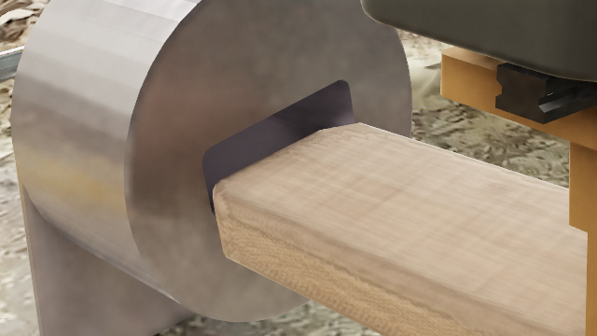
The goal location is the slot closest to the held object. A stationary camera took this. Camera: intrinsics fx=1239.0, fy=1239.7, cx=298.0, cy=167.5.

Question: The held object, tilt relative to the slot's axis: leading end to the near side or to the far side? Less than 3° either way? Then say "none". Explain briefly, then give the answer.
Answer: Leading end at [275, 180]
50 mm back along its center line: [420, 236]
If it were straight, that would be at [421, 239]
The difference has a component of 2.5 px to the near side
At about 3.03 px/mm, that's 2.5 / 3.03 = 0.8 mm
Its back end leans asin(0.8 / 50) = 1° that way, so its leading end points to the far side
=> none

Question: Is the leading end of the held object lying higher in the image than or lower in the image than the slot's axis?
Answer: lower

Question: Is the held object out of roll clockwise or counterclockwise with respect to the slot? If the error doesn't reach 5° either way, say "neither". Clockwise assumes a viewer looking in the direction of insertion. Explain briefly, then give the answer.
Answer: Across its leading end, its midline runs from [270, 153] to [280, 207]
Matched to the slot, that would run from [269, 153] to [281, 206]
So it's rolled about 1° clockwise
=> neither

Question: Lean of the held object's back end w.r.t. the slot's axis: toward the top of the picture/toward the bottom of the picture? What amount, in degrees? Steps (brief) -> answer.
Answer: Leading end at [275, 180]
50 mm back along its center line: [420, 236]
If it were straight, that would be at [421, 239]
The difference has a component of 2.2 px toward the top of the picture
At about 4.66 px/mm, that's 2.2 / 4.66 = 0.5 mm
Its back end leans asin(0.5 / 50) = 1° that way, so its leading end points toward the bottom of the picture
=> up, 1°

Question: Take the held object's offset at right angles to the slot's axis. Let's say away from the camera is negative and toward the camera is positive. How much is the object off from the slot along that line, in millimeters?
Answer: +7.5 mm

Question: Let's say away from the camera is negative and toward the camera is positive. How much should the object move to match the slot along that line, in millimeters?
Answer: -7.5 mm

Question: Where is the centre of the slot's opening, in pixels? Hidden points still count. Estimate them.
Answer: [282, 147]

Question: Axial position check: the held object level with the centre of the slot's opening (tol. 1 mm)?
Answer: no

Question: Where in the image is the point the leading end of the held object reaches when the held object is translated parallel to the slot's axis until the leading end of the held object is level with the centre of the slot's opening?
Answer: [250, 170]
